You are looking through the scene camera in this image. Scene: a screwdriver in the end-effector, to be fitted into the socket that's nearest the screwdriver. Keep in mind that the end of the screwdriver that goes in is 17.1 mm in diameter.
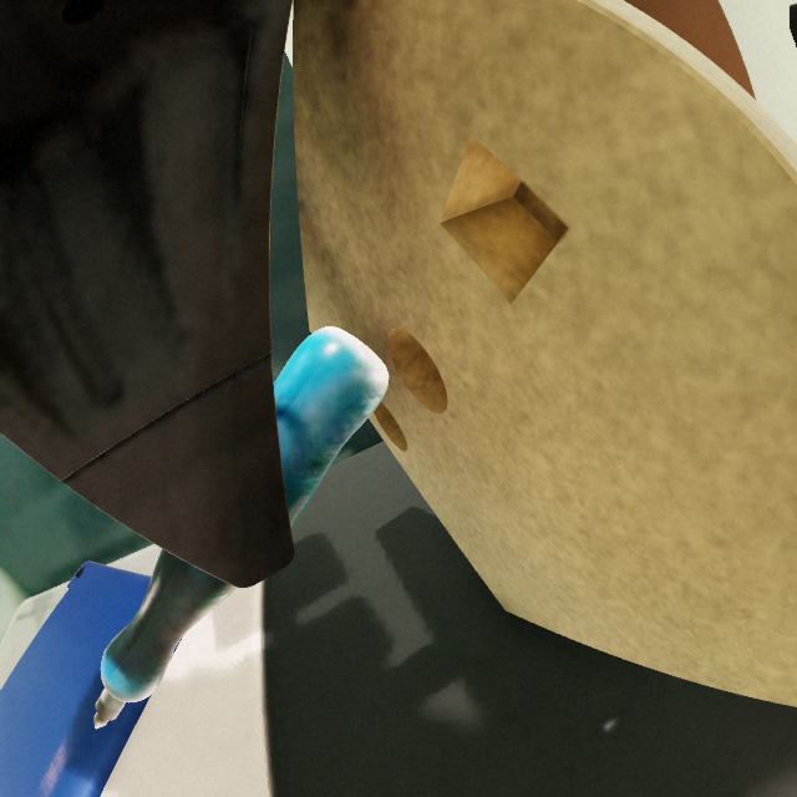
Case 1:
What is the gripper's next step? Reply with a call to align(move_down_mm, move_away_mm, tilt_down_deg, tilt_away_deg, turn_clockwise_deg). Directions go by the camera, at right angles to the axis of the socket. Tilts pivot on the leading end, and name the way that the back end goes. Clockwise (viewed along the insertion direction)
align(8.8, 0.1, -21, -8, 0)
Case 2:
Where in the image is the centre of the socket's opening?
(416, 372)
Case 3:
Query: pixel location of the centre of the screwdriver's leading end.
(361, 346)
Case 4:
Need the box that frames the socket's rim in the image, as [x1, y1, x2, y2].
[387, 328, 447, 414]
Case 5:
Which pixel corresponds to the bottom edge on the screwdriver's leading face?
(393, 372)
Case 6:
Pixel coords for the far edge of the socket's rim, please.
(400, 378)
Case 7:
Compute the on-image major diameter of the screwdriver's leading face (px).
81 px
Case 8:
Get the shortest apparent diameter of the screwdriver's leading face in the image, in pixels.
13 px
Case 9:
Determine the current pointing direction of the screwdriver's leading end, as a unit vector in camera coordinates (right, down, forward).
[0.61, -0.79, 0.12]
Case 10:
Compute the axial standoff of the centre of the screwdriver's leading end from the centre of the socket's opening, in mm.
6.5 mm
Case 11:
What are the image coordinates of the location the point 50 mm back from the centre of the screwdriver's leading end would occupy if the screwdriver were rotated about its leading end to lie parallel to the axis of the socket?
(120, 495)
